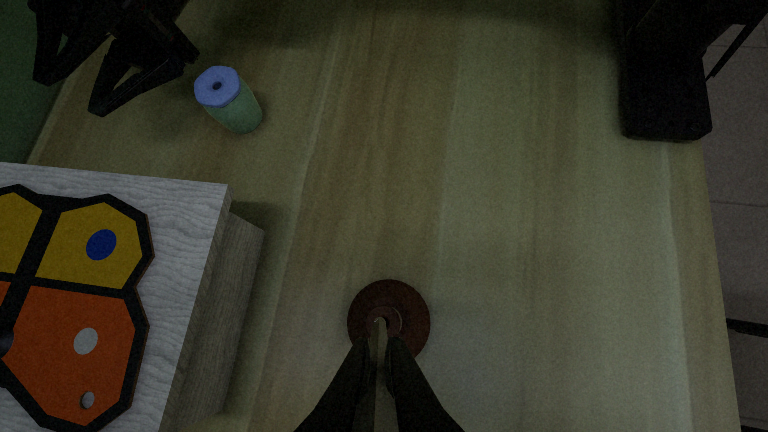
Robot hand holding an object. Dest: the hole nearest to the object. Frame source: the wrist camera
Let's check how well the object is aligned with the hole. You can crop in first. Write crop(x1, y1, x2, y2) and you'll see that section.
crop(310, 270, 410, 370)
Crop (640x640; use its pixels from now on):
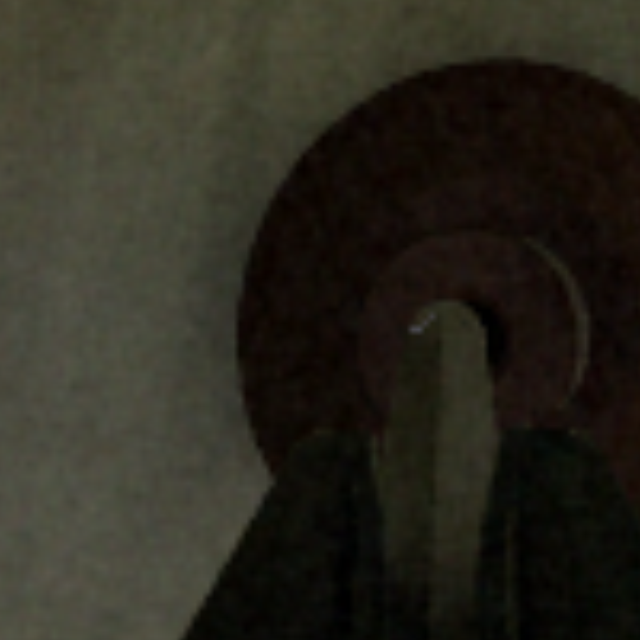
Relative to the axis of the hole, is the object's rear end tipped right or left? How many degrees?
5 degrees right
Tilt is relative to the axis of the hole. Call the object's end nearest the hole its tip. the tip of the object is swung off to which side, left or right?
left
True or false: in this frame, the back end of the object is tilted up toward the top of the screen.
False
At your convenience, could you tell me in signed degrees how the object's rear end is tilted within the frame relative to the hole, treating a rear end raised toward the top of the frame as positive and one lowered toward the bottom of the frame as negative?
-5°
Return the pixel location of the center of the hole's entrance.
[463, 341]
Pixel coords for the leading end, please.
[445, 333]
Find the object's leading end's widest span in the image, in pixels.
72
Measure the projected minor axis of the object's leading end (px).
68
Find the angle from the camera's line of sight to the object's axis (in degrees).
6
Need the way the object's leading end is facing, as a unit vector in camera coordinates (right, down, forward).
[-0.01, 0.20, 0.98]
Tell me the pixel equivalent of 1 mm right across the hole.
8.8
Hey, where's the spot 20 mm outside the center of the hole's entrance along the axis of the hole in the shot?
[446, 347]
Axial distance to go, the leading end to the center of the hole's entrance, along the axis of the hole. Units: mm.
Hard to tell from nearly end-on: probably 14 to 40 mm. A look from the side would settle it.
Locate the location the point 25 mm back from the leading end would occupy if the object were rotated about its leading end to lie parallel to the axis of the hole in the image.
[417, 340]
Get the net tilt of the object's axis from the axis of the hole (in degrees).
7
